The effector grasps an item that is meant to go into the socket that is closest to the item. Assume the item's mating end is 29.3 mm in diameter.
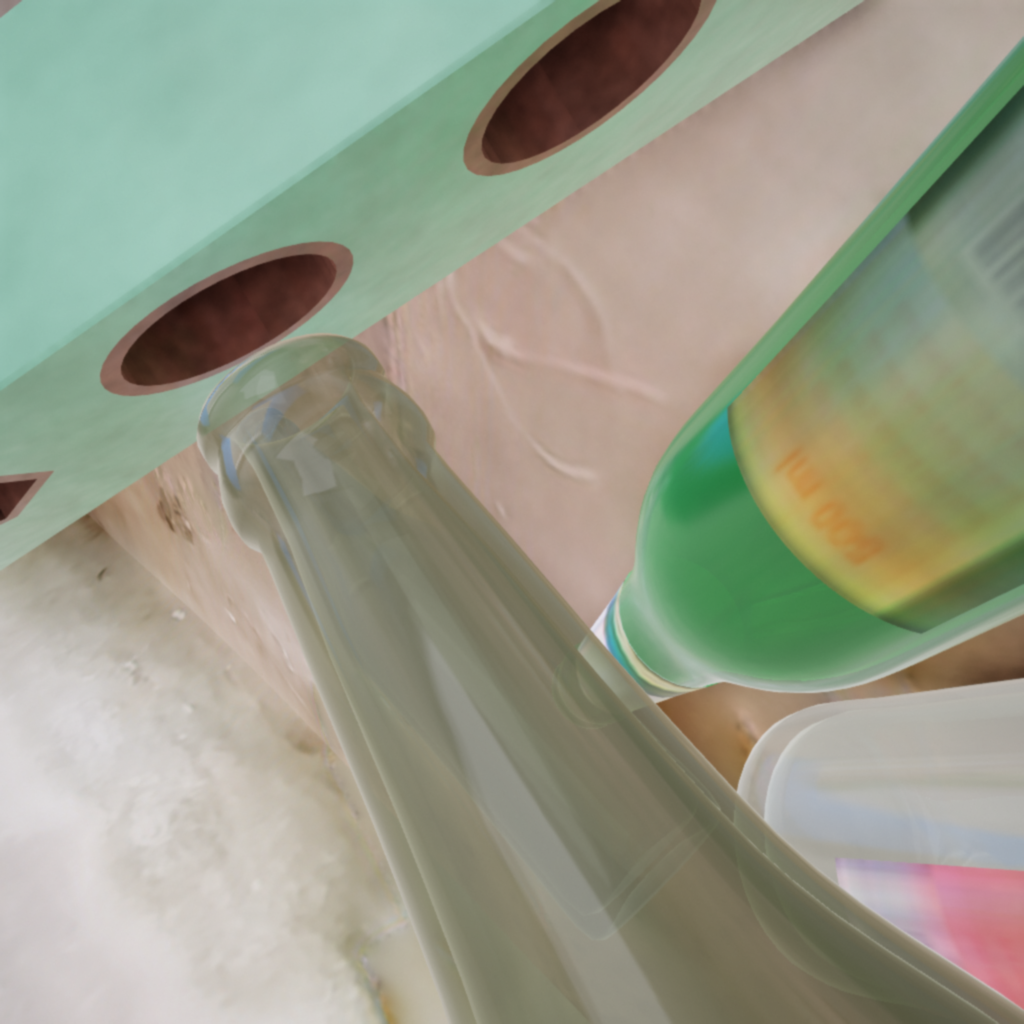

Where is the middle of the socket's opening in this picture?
(234, 323)
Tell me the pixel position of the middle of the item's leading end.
(285, 396)
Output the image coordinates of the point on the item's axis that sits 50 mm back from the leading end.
(477, 702)
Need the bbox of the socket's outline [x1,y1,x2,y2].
[121, 254, 336, 385]
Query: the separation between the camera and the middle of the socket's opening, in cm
12.2 cm
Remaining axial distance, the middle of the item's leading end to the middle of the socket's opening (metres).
0.0123 m
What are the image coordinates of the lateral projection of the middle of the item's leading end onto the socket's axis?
(281, 399)
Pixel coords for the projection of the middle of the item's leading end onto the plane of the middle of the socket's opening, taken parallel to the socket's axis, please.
(237, 319)
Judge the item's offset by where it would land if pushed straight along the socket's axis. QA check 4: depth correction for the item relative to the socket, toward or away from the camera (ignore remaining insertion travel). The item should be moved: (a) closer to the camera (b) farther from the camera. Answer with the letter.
b
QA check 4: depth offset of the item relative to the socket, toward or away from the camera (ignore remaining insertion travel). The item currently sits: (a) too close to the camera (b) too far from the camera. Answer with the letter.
a
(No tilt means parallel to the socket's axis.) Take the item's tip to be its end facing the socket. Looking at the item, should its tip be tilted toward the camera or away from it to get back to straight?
toward
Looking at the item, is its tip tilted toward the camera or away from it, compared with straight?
away
